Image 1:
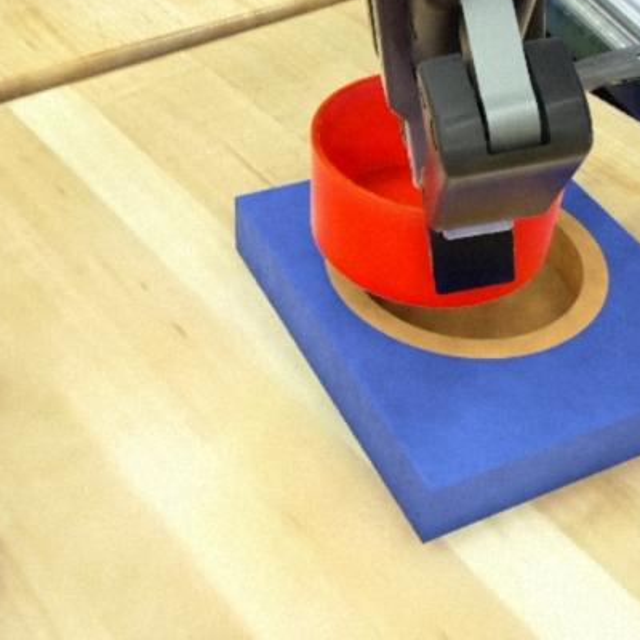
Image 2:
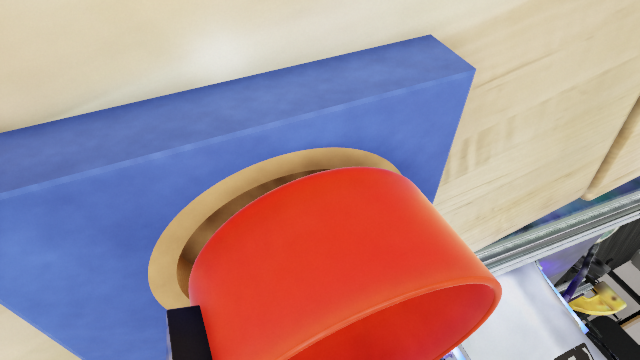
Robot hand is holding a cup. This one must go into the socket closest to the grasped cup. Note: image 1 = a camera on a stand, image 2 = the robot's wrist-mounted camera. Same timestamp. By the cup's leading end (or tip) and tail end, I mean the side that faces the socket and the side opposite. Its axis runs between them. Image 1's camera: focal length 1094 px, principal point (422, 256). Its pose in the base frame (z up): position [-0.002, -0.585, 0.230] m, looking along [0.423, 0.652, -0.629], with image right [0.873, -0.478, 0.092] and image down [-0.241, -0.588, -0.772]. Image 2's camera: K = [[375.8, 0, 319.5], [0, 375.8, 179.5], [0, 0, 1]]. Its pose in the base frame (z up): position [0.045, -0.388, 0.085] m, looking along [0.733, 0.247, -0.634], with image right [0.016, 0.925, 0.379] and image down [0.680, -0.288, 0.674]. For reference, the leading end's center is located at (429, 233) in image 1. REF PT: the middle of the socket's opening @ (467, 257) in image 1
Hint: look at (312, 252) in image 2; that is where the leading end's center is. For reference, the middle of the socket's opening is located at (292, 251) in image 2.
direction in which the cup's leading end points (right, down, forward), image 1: [-0.10, 0.77, 0.63]
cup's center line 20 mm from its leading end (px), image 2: (340, 313)
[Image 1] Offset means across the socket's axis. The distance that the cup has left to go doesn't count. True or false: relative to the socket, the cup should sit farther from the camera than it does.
True
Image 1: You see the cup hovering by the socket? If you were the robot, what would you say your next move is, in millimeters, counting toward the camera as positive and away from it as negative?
-4.0 mm
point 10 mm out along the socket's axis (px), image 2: (302, 276)
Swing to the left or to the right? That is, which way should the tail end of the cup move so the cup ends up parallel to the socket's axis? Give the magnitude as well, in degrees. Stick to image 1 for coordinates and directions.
0 degrees
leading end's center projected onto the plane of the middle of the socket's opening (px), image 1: (426, 260)
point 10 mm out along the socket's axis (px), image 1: (470, 232)
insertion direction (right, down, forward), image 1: [-0.09, 0.77, 0.63]
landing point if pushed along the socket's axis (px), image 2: (300, 225)
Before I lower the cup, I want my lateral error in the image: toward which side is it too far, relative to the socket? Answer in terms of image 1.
The left.
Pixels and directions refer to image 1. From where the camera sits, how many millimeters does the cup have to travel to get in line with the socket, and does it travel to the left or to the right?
12.3 mm, to the right
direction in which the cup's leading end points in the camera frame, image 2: [-0.38, -0.68, 0.63]
